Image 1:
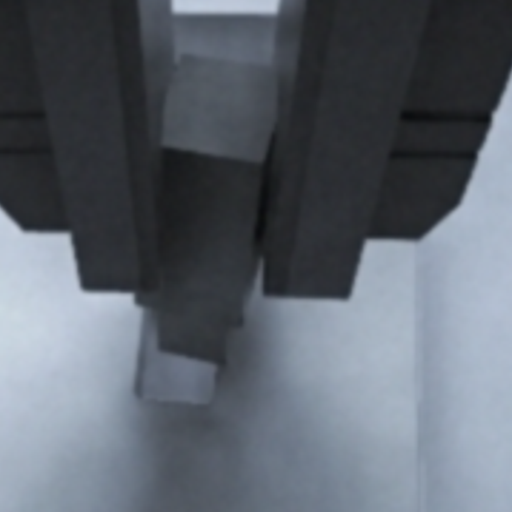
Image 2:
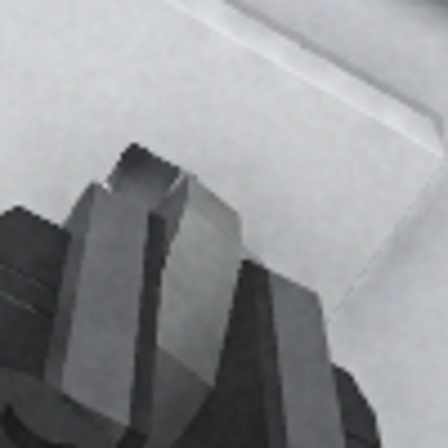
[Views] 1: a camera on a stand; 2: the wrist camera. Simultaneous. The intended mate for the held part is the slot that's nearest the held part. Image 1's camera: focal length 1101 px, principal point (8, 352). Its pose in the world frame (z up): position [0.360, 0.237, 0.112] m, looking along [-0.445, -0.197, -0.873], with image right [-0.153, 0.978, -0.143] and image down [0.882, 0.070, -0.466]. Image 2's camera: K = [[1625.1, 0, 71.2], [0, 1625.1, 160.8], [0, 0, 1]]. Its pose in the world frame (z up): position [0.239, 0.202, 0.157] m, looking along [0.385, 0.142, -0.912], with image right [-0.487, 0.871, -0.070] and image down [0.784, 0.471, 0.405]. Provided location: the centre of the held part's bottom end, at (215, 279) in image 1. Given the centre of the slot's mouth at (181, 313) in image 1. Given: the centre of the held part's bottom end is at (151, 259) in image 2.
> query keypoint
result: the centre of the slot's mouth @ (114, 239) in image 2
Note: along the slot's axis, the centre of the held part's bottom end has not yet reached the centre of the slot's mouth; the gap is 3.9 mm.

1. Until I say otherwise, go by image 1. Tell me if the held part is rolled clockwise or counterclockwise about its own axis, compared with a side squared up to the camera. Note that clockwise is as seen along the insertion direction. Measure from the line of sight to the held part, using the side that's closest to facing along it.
Clockwise

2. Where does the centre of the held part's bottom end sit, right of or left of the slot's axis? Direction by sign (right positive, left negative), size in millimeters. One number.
3.3

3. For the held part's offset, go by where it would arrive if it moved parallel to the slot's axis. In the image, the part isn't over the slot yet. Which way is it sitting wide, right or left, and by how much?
Right, 3.3 mm

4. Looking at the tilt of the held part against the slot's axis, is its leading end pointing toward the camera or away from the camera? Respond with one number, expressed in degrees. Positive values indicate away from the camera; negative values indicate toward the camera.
-1

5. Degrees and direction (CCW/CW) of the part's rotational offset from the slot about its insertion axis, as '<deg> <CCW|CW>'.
10 CW

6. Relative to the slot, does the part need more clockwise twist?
No.

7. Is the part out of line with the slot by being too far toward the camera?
No

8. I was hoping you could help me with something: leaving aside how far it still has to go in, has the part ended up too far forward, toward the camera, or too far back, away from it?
back

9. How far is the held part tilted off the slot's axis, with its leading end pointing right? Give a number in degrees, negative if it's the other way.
0
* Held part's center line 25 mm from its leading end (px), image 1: (221, 110)
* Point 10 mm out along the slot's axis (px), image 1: (180, 260)
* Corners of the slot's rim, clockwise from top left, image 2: (130, 142), (199, 180), (99, 331), (32, 296)
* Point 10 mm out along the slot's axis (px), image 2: (109, 288)
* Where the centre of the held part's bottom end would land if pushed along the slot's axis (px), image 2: (152, 240)
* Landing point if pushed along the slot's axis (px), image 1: (214, 299)
